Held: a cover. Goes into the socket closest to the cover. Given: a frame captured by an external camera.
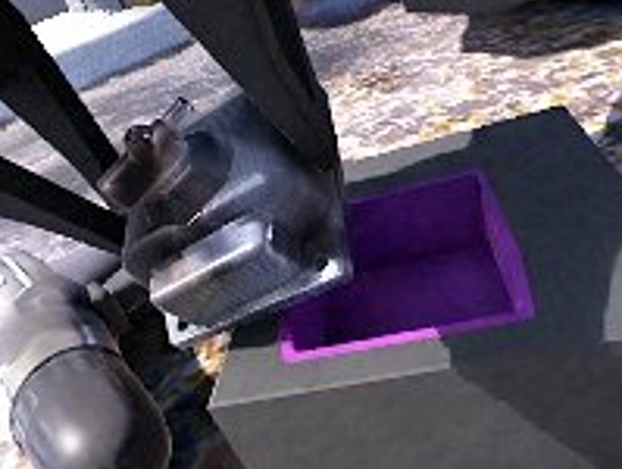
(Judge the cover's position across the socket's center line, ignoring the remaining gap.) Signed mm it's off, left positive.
31.7 mm
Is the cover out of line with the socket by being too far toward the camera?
No
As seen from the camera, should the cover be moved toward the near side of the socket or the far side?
near
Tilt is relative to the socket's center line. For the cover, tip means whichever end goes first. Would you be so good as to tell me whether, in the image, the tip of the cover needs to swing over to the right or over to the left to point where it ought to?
It needs to swing 19° over to the left.
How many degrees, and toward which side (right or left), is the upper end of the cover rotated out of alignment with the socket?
19° to the left
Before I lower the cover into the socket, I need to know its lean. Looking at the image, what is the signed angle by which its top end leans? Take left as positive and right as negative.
19°
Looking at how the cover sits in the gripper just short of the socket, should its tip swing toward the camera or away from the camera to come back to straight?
Its tip should swing 18° toward the camera.
